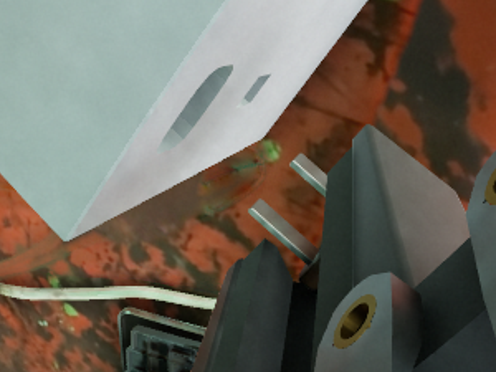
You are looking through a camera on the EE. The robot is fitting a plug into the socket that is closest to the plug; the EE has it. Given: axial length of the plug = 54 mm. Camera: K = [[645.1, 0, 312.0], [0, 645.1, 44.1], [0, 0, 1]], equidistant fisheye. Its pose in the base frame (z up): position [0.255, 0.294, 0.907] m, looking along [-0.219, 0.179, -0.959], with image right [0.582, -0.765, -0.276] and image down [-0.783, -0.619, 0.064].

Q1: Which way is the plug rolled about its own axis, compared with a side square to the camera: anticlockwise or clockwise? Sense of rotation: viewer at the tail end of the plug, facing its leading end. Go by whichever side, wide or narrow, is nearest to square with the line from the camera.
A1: anticlockwise
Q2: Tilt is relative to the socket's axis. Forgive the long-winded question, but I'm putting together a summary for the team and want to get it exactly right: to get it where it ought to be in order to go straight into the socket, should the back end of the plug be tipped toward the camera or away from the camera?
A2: Toward
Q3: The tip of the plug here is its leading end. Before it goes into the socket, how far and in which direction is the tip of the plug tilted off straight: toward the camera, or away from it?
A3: 4° toward the camera
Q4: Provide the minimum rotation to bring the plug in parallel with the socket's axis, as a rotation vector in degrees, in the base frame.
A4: [-3, 0, 3]
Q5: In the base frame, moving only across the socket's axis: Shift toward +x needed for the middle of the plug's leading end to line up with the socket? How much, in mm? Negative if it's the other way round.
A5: +0.7
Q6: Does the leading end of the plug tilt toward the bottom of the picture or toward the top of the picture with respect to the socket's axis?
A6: up
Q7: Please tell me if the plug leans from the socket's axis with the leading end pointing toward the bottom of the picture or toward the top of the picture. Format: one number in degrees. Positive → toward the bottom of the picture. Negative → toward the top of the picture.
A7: -2
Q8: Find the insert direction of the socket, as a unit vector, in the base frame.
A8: [0.00, 1.00, 0.00]
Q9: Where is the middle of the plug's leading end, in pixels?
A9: [273, 181]
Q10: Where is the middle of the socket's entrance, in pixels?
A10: [195, 109]
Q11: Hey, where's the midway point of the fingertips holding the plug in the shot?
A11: [338, 242]
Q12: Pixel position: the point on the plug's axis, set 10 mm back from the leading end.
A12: [312, 215]
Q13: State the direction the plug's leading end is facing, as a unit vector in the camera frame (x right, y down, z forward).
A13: [-0.75, -0.65, 0.12]
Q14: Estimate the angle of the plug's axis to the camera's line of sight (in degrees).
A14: 89
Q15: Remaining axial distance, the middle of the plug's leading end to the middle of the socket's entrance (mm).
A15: 21.3 mm
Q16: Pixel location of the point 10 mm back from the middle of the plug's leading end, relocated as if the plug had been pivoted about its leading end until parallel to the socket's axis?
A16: [313, 214]
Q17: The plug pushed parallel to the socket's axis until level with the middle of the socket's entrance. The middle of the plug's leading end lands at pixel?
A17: [193, 112]
